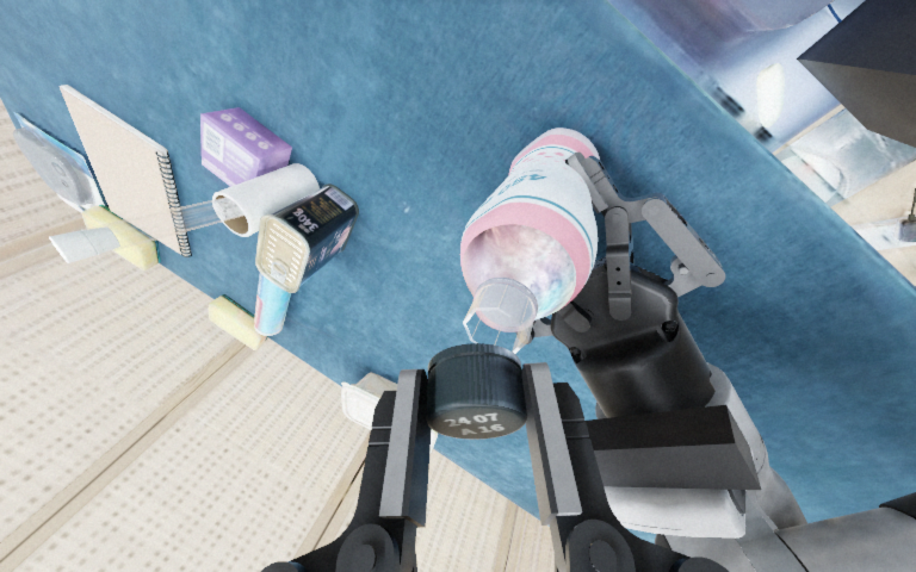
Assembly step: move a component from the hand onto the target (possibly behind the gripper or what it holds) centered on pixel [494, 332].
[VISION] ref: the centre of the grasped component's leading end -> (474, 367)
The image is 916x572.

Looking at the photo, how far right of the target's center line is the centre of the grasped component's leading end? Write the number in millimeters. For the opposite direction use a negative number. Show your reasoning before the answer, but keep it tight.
Leading end at (474, 367), target at (494, 332)
Gap along the axis ≈ 19.4 mm
Pushed straight on, it lands at (489, 328)
Its miss has a component of 5.9 px left
Scale that way ≈ 2.65 px/mm
Offset = 5.9 / 2.65 = 2.2 mm
So: -2.2
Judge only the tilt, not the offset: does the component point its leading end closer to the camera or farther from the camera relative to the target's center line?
closer
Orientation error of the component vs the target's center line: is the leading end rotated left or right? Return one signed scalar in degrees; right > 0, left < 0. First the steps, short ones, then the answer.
Leading end at (474, 367)
10 mm back along its center line: (475, 396)
If it were straight, that would be at (464, 392)
The difference has a component of 11.8 px right
At about 3.22 px/mm, that's 11.8 / 3.22 = 3.7 mm
Its back end leans asin(3.7 / 10) = 22° that way, so its leading end points left
So: -22
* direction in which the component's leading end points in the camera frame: [0.00, -0.74, 0.67]
